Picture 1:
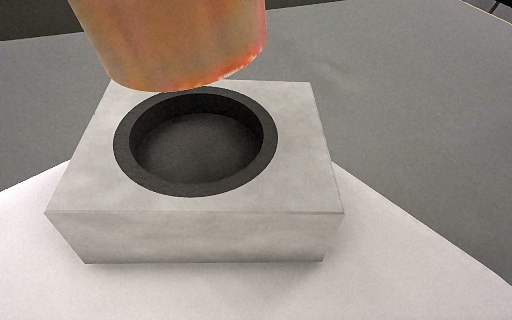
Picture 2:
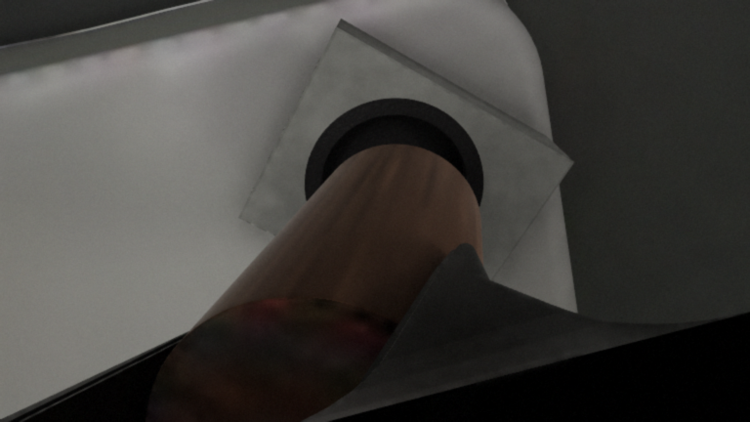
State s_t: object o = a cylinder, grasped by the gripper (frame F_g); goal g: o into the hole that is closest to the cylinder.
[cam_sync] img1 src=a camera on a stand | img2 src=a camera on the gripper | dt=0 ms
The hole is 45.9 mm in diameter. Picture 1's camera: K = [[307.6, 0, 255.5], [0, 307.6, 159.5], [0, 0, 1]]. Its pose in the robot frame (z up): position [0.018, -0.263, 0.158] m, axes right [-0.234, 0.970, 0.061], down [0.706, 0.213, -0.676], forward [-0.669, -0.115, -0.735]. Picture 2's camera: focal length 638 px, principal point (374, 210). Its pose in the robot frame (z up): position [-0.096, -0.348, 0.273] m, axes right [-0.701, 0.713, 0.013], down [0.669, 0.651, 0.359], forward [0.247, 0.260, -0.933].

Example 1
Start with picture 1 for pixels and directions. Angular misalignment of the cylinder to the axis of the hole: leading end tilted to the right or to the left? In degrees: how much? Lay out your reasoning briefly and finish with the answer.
Leading end at (186, 44)
10 mm back along its center line: (175, 6)
If it were straight, that would be at (182, 5)
The difference has a component of 7.1 px to the left
At about 4.12 px/mm, that's 7.1 / 4.12 = 1.7 mm
Its back end leans asin(1.7 / 10) = 10° that way, so its leading end points to the right
Final answer: Right, 10 degrees
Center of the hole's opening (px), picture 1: (198, 132)
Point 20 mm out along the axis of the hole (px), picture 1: (193, 82)
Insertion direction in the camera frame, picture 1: [-0.06, 0.68, 0.73]
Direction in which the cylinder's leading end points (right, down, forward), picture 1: [0.11, 0.66, 0.74]
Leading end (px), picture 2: (397, 225)
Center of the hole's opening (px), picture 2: (394, 187)
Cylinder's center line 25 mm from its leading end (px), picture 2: (385, 259)
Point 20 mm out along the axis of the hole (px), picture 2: (397, 210)
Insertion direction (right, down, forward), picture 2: [-0.01, -0.36, 0.93]
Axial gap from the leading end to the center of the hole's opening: 32.2 mm
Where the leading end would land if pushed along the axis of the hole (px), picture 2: (392, 186)
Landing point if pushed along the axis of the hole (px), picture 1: (196, 131)
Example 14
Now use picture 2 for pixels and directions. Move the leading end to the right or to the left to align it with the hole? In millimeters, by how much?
Right, 0.5 mm
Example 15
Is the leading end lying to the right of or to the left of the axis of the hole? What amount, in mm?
Left, 0.5 mm
